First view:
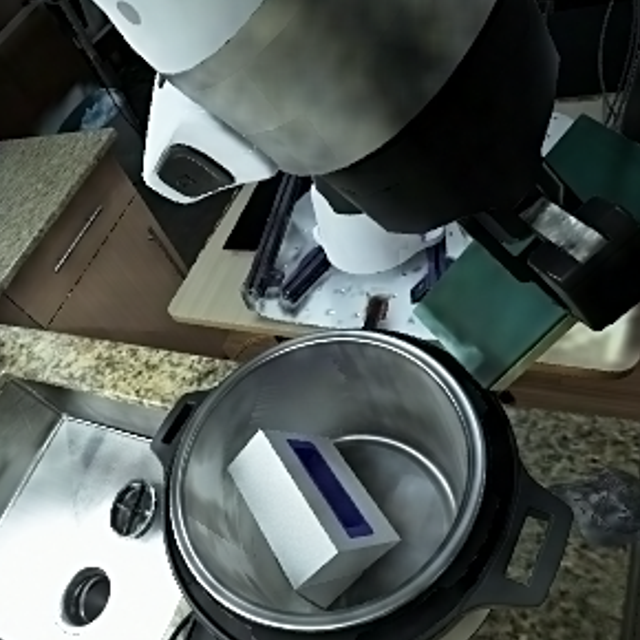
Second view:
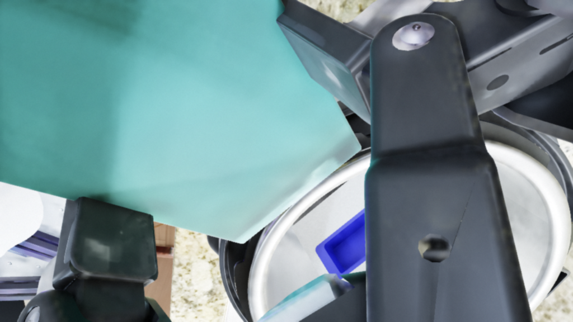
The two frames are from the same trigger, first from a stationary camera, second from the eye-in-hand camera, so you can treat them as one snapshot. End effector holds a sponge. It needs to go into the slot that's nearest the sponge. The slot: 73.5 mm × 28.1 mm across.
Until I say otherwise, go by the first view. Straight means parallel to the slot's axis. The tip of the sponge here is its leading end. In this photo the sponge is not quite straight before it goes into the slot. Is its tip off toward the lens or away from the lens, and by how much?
Away from the lens, 5°
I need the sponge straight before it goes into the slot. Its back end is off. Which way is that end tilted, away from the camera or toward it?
Toward the camera.
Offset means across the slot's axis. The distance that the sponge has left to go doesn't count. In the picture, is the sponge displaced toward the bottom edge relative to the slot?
No
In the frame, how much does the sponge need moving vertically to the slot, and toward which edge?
4.7 mm, toward the bottom edge
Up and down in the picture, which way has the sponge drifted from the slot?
Up
